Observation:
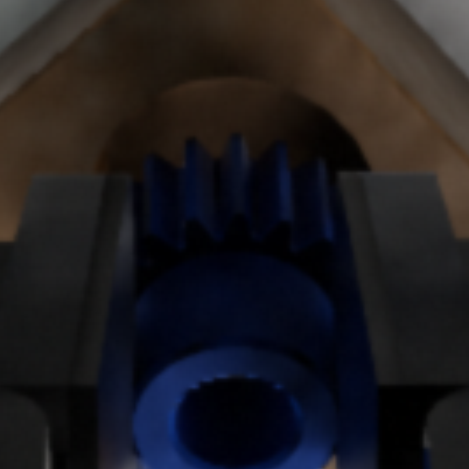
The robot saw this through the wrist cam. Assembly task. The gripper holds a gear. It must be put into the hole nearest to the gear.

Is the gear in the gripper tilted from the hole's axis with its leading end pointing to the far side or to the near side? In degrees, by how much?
10 degrees to the near side
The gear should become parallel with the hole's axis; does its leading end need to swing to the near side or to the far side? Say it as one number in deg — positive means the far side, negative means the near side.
+10
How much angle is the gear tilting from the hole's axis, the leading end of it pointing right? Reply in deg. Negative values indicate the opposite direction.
-6
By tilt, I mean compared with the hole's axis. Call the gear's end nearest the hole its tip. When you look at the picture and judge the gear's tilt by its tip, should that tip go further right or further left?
The tip should go further right.
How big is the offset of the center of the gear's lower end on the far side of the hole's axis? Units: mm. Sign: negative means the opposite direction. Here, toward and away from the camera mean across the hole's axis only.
+0.5
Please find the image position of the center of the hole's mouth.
(233, 213)
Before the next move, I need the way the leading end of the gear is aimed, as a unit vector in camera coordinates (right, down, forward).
[-0.01, -0.56, 0.83]
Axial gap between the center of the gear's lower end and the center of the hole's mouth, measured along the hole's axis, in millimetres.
5.8 mm
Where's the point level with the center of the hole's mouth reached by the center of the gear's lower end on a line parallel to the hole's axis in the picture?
(235, 219)
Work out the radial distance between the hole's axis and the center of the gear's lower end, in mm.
0.6
